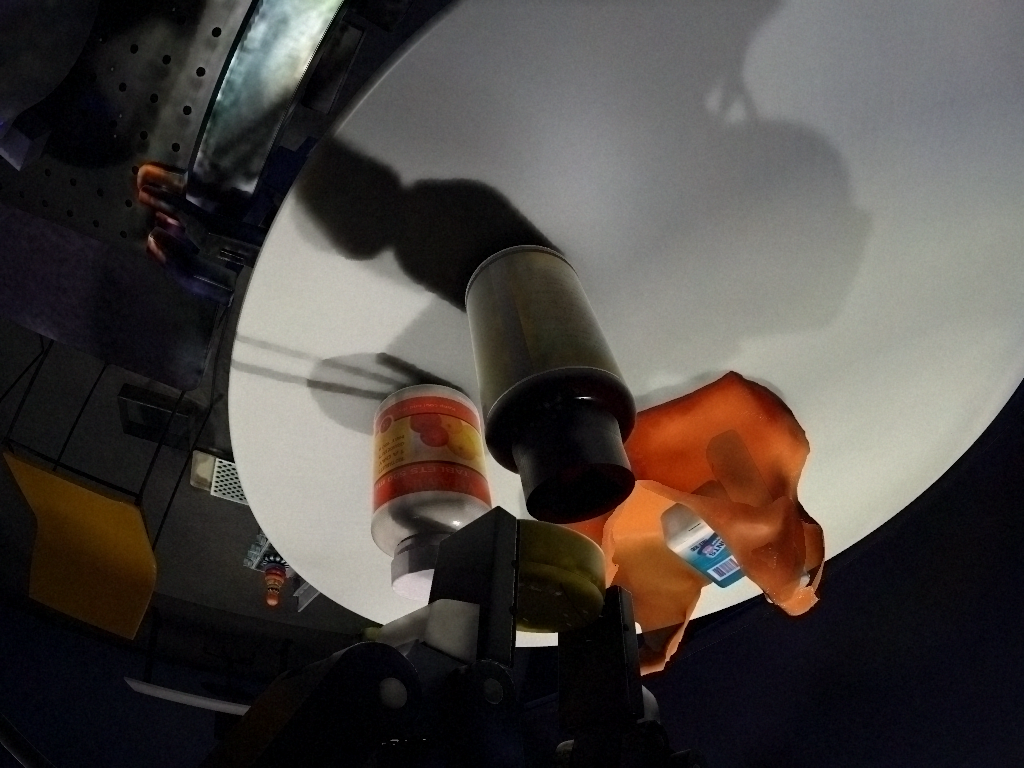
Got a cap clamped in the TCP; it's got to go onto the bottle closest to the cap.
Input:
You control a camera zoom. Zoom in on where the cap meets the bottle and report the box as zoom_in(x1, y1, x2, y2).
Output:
zoom_in(340, 370, 730, 760)
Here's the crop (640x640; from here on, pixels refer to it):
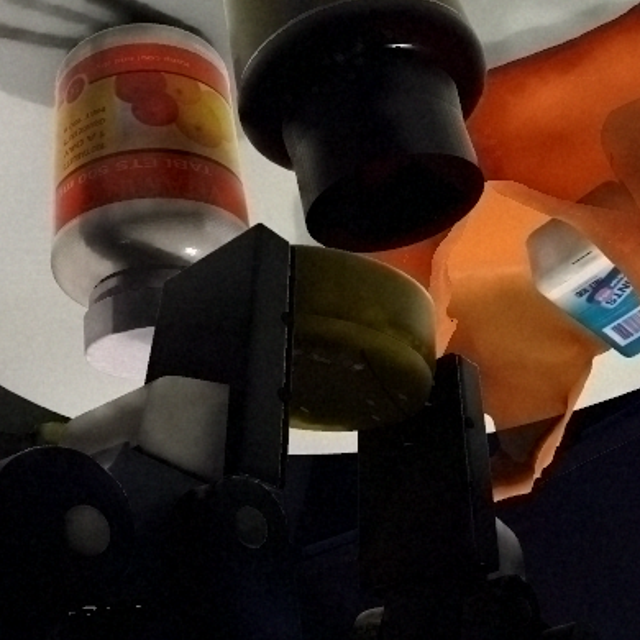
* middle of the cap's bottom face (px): (312, 308)
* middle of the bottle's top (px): (396, 207)
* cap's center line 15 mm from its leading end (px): (299, 392)
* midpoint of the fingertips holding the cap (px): (332, 322)
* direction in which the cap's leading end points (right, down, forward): [0.15, -0.67, 0.73]
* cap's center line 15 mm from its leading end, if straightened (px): (329, 393)
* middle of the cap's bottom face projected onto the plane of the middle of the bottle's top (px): (295, 221)
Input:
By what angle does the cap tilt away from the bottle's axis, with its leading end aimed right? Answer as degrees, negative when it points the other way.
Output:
17
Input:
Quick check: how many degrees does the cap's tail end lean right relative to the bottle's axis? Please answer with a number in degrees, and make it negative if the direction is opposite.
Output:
-17
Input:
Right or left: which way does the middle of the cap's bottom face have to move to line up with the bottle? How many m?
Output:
right, 0.0178 m
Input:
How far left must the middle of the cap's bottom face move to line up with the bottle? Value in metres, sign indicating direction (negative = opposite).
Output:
-0.0178
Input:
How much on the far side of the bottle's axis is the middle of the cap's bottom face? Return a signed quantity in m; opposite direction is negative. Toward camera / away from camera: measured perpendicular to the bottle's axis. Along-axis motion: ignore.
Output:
-0.0035
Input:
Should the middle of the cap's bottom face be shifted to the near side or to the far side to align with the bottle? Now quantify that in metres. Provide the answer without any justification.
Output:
far side, 0.0035 m
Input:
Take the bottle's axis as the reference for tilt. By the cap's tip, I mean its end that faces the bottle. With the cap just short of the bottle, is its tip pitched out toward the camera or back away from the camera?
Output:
Back away from the camera
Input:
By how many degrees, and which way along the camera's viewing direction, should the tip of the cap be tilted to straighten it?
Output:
6° toward the camera
